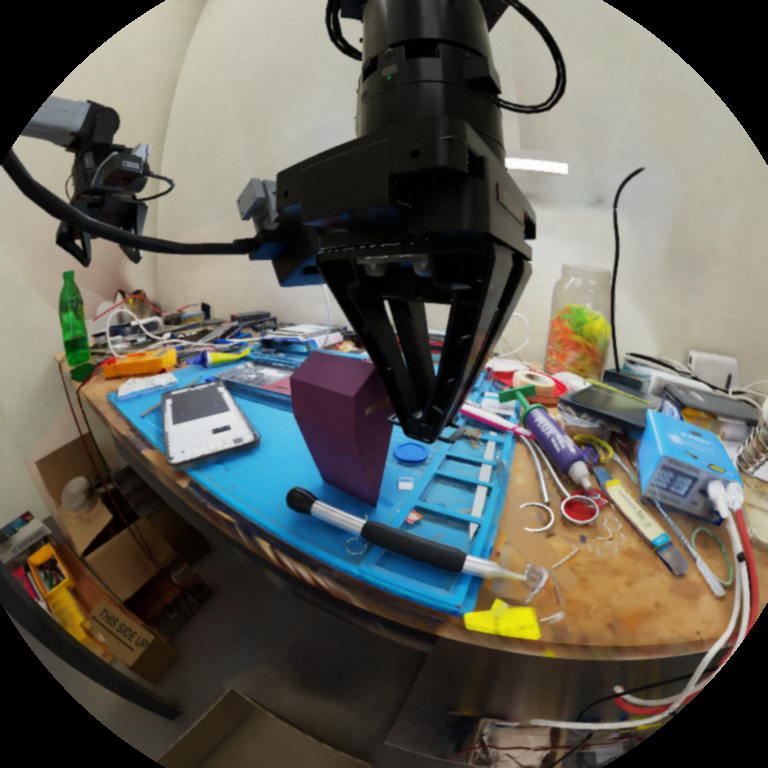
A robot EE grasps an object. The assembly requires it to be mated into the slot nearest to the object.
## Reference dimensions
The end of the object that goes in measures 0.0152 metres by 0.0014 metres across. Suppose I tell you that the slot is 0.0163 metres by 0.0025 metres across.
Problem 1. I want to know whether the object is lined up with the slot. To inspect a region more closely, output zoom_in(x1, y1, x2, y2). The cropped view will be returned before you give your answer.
zoom_in(350, 340, 490, 480)
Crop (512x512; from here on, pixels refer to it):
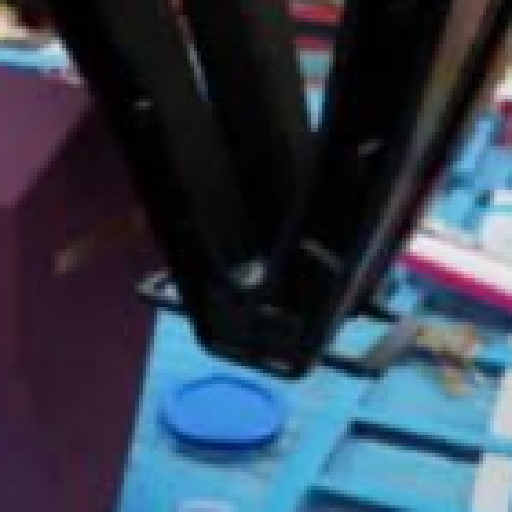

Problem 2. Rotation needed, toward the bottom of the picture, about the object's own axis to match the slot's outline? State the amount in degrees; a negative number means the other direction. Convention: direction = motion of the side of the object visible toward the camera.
1

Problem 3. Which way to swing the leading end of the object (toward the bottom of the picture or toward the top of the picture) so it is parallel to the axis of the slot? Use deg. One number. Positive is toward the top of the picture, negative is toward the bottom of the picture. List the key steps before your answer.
Leading end at x=164, y=274
30 mm back along its center line: x=380, y=343
If it were straight, that would be at x=382, y=340
The difference has a component of 3.8 px toward the bottom of the picture
At about 8.64 px/mm, that's 3.8 / 8.64 = 0.4 mm
Its tail end leans asin(0.4 / 30) = 1° that way, so its leading end points toward the top of the picture
Answer: -1

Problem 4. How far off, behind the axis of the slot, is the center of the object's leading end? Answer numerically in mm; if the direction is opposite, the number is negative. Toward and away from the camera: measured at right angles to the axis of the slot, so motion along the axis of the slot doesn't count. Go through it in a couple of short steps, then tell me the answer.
Leading end at x=164, y=274, slot at x=100, y=240
Gap along the axis ≈ 8.1 mm
Pushed straight in, it lands at x=112, y=258
Its miss has a component of 16.4 px away from the viewer
Scale that way ≈ 4.0 px/mm
Offset = 16.4 / 4.0 = 4.1 mm
Answer: 4.1
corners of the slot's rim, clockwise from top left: x=62, y=252, x=136, y=211, x=135, y=228, x=62, y=271
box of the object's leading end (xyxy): [132, 251, 193, 298]
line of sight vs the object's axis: 61°
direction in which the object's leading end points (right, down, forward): [-0.82, -0.22, 0.53]
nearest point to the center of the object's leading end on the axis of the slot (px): x=153, y=256
